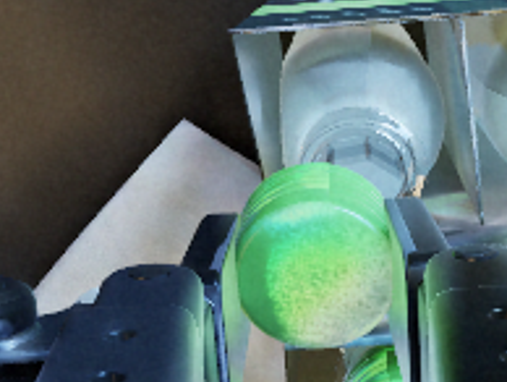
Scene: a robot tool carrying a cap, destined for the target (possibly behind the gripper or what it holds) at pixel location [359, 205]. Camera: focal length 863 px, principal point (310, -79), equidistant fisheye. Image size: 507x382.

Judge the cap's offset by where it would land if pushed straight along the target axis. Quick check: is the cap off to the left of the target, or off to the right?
It's off to the left.
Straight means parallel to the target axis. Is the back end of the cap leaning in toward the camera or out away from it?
away
